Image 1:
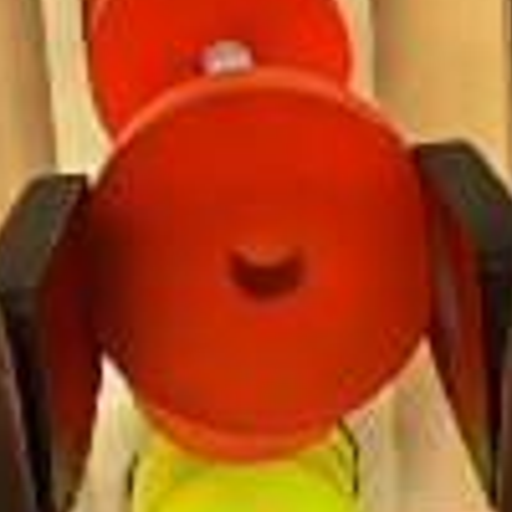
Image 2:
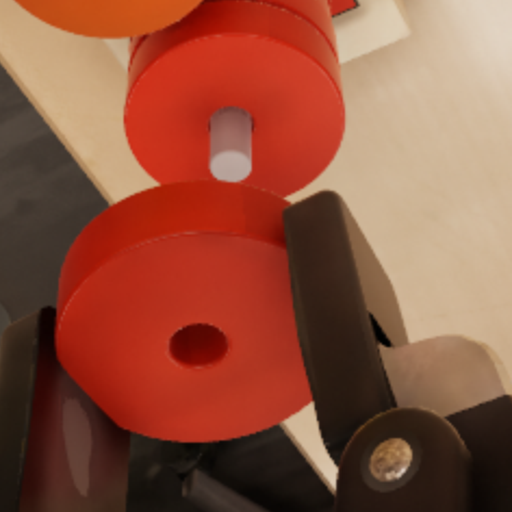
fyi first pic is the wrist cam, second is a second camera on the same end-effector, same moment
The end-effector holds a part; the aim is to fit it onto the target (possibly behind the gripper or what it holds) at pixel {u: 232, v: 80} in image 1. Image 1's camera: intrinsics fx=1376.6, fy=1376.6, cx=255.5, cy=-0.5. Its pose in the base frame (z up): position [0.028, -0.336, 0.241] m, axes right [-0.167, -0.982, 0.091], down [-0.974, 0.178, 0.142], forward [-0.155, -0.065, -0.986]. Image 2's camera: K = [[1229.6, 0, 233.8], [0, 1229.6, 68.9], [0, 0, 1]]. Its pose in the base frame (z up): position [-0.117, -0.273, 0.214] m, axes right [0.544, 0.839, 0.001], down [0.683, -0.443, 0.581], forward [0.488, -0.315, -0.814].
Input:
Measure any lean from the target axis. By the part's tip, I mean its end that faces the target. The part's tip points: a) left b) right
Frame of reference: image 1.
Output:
b

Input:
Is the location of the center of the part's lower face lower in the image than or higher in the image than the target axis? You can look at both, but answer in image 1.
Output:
Lower

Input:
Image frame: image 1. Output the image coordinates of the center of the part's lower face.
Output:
(258, 232)

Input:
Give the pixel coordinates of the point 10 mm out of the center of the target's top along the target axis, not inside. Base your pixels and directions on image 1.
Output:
(238, 96)

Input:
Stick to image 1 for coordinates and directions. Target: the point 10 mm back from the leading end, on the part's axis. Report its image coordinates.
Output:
(260, 265)

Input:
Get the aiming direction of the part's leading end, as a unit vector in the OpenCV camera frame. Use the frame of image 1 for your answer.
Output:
[-0.01, -0.16, 0.99]

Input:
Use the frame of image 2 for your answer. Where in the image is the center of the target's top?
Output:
(230, 167)

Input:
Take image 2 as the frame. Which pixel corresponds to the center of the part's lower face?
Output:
(199, 288)

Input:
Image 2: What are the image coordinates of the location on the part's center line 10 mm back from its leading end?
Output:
(203, 343)

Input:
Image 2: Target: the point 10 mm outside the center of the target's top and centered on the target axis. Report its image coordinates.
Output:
(230, 209)

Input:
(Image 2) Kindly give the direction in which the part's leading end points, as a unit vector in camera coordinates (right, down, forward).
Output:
[-0.06, -0.54, 0.84]

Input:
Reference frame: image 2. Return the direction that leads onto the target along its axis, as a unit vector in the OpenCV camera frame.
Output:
[0.00, -0.58, 0.81]

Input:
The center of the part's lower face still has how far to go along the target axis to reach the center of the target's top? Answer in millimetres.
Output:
35.0 mm

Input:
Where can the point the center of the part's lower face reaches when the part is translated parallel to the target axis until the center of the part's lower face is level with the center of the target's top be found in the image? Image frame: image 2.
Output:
(204, 124)

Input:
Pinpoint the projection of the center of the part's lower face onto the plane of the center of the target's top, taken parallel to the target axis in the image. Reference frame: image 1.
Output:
(234, 151)

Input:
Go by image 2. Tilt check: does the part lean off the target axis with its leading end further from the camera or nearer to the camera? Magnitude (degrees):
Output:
Further, 3°

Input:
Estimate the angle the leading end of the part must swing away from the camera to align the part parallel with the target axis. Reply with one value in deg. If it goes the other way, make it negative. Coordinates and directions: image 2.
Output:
-3
